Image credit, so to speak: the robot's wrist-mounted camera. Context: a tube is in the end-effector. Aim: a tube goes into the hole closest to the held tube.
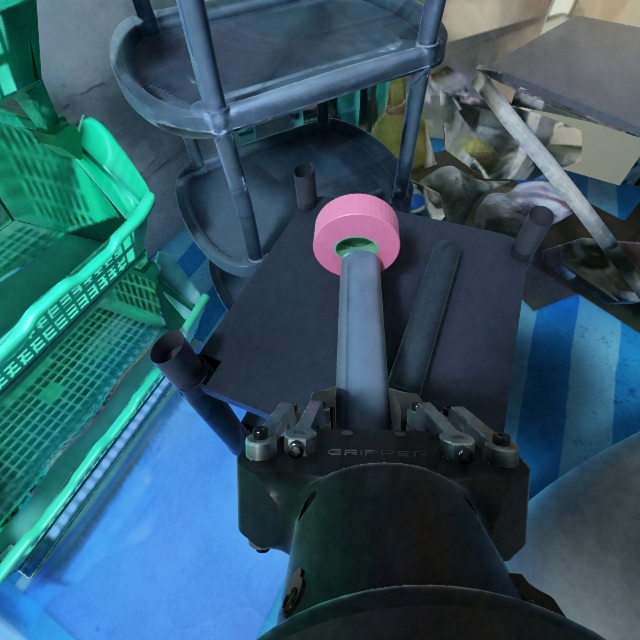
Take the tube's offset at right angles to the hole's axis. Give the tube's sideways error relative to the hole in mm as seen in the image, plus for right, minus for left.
+3 mm
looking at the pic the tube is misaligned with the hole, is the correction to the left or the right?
to the left
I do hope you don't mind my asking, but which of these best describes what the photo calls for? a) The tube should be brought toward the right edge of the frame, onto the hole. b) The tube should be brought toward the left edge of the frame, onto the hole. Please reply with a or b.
b
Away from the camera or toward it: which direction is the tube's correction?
Toward the camera.
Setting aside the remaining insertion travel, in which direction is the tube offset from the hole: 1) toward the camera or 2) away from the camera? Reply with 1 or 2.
2
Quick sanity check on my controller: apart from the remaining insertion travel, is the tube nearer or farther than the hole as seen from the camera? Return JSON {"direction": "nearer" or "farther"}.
{"direction": "farther"}
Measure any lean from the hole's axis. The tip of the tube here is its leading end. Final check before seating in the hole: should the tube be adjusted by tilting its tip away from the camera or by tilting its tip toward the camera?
It should be adjusted by tilting its tip 8.6° toward the camera.
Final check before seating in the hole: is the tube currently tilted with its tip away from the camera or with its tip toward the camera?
It is tilted with its tip 8.6° away from the camera.
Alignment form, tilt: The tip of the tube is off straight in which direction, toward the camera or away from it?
The tip is off straight by 8.6° away from the camera.
